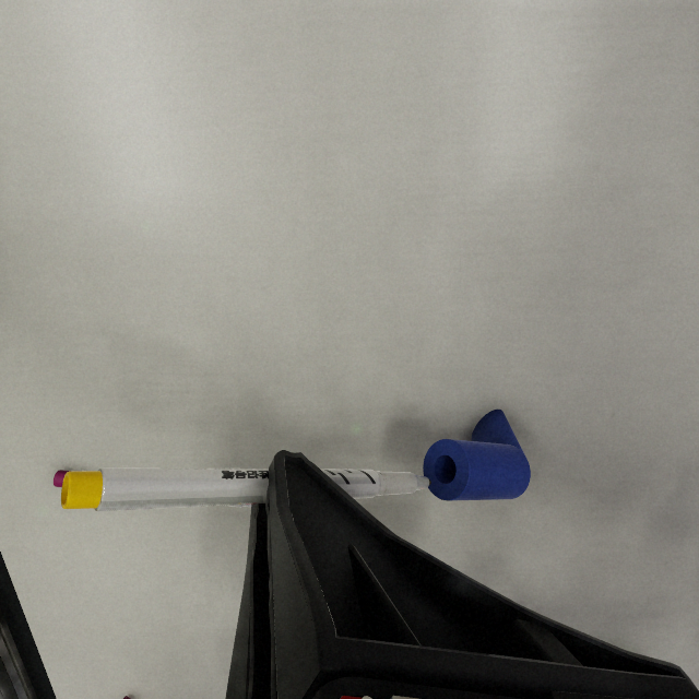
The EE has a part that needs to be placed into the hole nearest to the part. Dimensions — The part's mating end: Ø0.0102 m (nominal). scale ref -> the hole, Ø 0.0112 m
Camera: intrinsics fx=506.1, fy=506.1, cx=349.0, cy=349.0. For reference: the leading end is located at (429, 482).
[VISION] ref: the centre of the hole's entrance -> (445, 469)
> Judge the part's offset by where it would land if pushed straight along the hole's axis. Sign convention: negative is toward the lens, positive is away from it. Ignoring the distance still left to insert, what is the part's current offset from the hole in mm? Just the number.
6
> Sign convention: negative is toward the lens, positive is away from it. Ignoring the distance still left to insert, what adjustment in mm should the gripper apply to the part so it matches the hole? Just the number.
-6
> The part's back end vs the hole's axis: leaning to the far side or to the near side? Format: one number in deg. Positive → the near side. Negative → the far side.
0
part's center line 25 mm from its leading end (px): (384, 483)
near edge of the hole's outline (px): (456, 469)
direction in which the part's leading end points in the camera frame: [0.78, 0.15, 0.61]
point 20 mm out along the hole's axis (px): (410, 468)
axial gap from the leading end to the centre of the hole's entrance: 2 mm
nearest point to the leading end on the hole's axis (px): (441, 469)
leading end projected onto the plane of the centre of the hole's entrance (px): (433, 482)
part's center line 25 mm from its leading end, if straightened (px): (384, 481)
